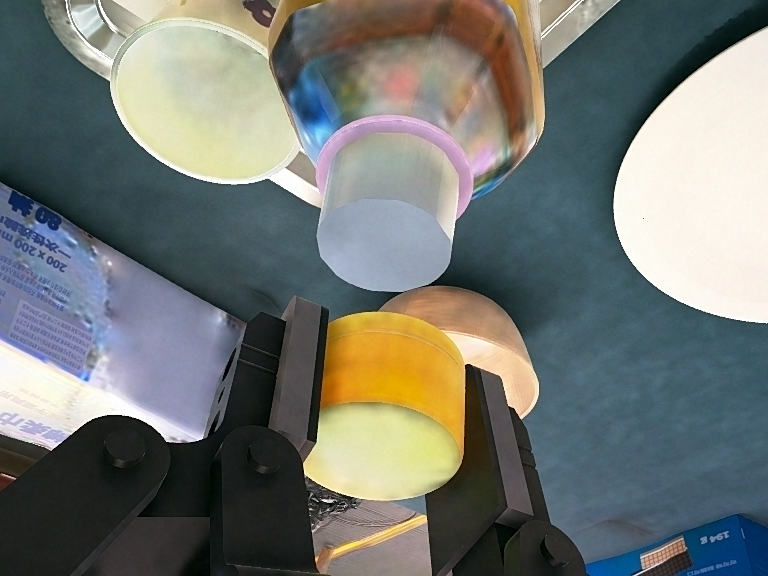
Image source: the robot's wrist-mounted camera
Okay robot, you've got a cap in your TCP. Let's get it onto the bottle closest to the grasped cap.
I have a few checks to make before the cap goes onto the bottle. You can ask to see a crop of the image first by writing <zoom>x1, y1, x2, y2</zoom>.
<zoom>150, 100, 600, 550</zoom>
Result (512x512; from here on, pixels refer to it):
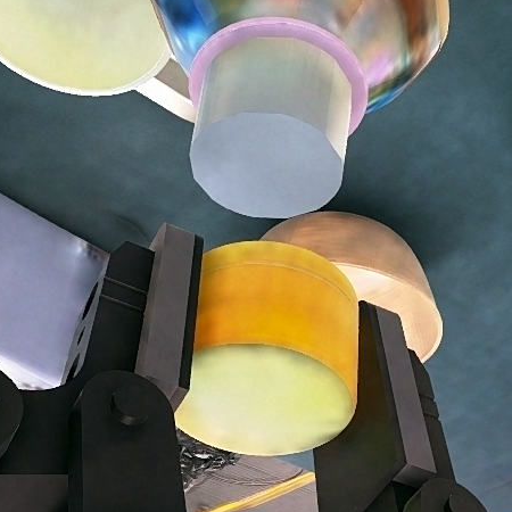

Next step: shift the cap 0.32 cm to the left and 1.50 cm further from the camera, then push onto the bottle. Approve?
Not yet. That move goes the wrong way. Swing the cap's rear end 7° further from the camera, pivoting on its leading end. Move the cap 0.32 cm to the left and 1.50 cm nearer to the camera. Then guide it straight on.
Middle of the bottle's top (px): (265, 169)
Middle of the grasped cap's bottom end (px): (265, 304)
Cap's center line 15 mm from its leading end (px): (259, 375)
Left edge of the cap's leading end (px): (174, 293)
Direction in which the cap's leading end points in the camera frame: [0.07, -0.69, 0.72]
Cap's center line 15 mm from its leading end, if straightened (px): (255, 381)
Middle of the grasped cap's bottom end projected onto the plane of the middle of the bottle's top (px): (276, 225)
